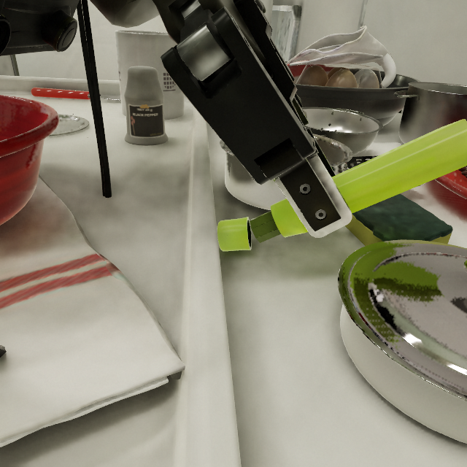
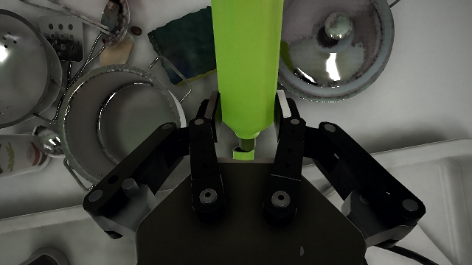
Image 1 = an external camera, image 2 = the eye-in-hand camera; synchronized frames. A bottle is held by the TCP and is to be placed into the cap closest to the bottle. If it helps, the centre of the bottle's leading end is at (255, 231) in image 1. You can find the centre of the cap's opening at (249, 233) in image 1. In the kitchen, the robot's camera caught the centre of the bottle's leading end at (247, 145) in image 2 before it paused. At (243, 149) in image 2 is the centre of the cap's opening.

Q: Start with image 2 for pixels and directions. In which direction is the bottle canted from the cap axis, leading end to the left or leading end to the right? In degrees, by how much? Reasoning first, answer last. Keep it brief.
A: Leading end at (247, 145)
50 mm back along its center line: (247, 92)
If it were straight, that would be at (246, 87)
The difference has a component of 0.2 px to the left
At about 1.29 px/mm, that's 0.2 / 1.29 = 0.2 mm
Its rear end leans asin(0.2 / 50) = 0° that way
Final answer: 0°

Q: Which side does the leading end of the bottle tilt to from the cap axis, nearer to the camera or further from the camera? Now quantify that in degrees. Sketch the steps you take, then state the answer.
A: If it were straight, the bottle would be seen about 72° from end-on
It's seen about 52° from end-on
Its rear end leans 72 - 52 = 20° nearer to the camera, so its leading end points further from the camera
Final answer: further, 20°

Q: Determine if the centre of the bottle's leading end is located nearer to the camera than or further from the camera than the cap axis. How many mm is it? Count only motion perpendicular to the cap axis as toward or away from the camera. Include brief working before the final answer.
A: Image 2: leading end at (247, 145), cap at (243, 149)
Image 1: leading end at (255, 231), cap at (249, 233)
Let g be the gap along the axis, d the offset away from image 2's camera, and s the offset to the right in image 2
s ≈ 3.5 mm
In image 2 it looks 3.0 mm out along the axis: 0.95 g + 0.32 d = 3.0
In image 1 it looks -1.1 mm across the axis (down is positive): 0.87 d + 0.49 s = -1.1
Solving: g = 4.2 mm, d = -3.2 mm
Final answer: nearer, 3.2 mm

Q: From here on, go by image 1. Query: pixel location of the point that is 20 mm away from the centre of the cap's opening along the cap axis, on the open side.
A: (283, 230)

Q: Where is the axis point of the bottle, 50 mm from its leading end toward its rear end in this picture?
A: (340, 194)

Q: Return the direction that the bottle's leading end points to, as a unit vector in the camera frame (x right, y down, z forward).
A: [-0.87, 0.39, 0.31]

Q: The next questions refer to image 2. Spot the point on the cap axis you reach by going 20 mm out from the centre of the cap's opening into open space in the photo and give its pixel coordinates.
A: (243, 127)

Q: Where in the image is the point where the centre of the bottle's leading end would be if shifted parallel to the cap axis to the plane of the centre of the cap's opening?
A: (247, 150)

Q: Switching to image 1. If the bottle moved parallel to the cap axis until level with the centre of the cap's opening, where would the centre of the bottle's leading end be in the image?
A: (248, 231)

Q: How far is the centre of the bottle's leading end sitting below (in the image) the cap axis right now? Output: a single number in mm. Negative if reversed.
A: -1.1

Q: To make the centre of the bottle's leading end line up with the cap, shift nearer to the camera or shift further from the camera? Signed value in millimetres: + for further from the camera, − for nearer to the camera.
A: 4.7

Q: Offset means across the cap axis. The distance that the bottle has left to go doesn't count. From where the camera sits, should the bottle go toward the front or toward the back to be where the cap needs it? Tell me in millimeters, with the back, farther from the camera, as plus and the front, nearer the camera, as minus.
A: +4.7 mm

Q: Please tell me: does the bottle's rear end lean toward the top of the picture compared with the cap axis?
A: yes
